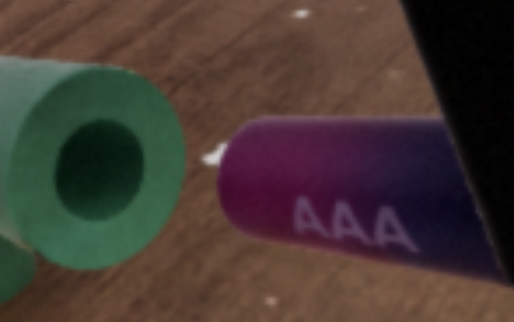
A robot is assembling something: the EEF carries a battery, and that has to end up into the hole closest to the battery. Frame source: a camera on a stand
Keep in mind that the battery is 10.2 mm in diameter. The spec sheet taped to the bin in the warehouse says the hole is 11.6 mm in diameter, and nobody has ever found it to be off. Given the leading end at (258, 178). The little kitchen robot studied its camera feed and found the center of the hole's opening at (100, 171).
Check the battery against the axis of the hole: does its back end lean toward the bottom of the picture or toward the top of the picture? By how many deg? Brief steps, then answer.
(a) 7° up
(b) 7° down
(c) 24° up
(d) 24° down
Leading end at (258, 178)
10 mm back along its center line: (371, 188)
If it were straight, that would be at (366, 204)
The difference has a component of 16.8 px toward the top of the picture
At about 14.15 px/mm, that's 16.8 / 14.15 = 1.2 mm
Its back end leans asin(1.2 / 10) = 7° that way, so its leading end points toward the bottom of the picture
Answer: a

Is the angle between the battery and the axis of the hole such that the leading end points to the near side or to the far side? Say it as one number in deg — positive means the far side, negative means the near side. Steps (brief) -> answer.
If it were straight, the battery would be seen about 45° from end-on
It's seen about 46° from end-on
Its back end leans 46 - 45 = 1° to the far side, so its leading end points to the near side
Answer: -1
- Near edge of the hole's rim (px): (56, 159)
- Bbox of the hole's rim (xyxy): [54, 119, 144, 221]
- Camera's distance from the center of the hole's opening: 9.0 cm
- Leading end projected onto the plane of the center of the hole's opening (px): (101, 139)
